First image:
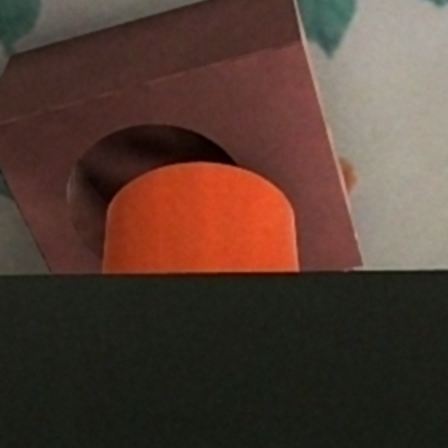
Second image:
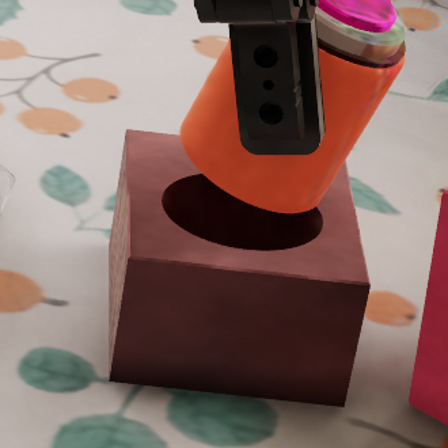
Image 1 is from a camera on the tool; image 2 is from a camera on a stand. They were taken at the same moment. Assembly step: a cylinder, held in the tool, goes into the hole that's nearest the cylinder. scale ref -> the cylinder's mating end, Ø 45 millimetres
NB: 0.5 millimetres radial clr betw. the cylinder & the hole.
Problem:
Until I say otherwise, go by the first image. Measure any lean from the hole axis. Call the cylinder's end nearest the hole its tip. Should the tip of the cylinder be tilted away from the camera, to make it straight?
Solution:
Yes

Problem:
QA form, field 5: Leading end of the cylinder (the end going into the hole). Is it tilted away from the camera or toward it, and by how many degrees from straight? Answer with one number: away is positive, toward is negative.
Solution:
-18.1°

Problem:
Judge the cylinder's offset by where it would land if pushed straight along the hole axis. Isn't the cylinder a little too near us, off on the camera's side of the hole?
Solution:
Yes

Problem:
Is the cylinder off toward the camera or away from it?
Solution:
toward

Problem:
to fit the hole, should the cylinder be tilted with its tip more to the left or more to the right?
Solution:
right
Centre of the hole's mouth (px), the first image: [158, 205]
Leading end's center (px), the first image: [200, 220]
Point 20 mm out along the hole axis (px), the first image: [153, 256]
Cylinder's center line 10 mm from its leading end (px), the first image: [200, 256]
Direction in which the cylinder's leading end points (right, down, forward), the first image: [0.00, -0.76, 0.65]
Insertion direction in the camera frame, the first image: [0.01, -0.51, 0.86]
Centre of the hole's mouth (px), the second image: [242, 210]
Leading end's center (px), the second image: [249, 165]
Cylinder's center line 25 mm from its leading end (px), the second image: [289, 95]
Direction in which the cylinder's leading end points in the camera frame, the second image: [-0.41, 0.74, 0.53]
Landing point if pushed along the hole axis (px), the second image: [243, 193]
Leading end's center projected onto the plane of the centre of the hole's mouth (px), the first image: [201, 198]
